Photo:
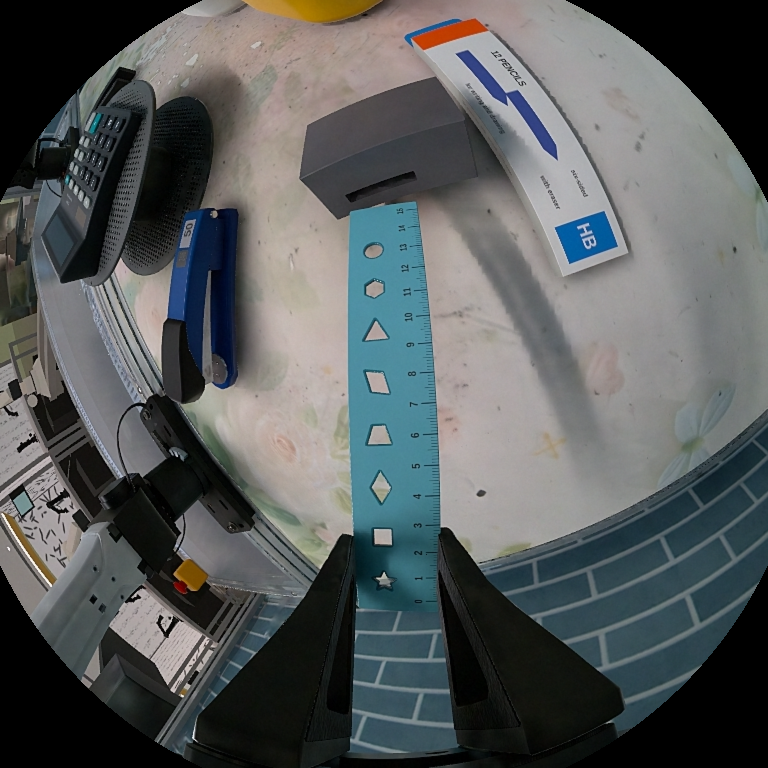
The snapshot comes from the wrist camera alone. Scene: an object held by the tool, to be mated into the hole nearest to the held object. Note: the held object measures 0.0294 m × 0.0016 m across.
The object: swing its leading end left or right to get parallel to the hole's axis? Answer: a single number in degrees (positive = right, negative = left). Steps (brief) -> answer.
Leading end at (382, 206)
50 mm back along its center line: (387, 307)
If it were straight, that would be at (396, 305)
The difference has a component of 8.7 px left
At about 2.81 px/mm, that's 8.7 / 2.81 = 3.1 mm
Its tail end leans asin(3.1 / 50) = 4° that way, so its leading end points right
Answer: -4

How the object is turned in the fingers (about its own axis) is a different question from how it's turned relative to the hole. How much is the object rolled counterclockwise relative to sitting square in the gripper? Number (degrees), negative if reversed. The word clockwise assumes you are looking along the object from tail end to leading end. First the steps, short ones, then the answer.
Across its leading end, its midline runs from (350, 212) to (416, 202)
Square in the fingers, that would run from (349, 208) to (416, 206)
So it's rolled about 11° counterclockwise
Answer: +11

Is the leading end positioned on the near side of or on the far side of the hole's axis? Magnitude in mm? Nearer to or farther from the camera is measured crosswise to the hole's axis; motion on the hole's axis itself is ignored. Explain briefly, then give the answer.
Leading end at (382, 206), hole at (380, 186)
Gap along the axis ≈ 14.2 mm
Pushed straight in, it lands at (380, 186)
Its miss has a component of 0.1 px to the near side
Scale that way ≈ 1.53 px/mm
Offset = 0.1 / 1.53 = 0.1 mm
Answer: 0.1 mm to the near side

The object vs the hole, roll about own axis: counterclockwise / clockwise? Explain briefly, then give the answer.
Across its leading end, its midline runs from (350, 212) to (416, 202)
Matched to the hole, that would run from (352, 216) to (415, 197)
So it's rolled about 11° clockwise
Answer: Clockwise
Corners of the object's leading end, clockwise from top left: (349, 211), (416, 201), (416, 203), (350, 213)
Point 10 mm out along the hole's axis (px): (382, 200)
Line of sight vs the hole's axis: 41°
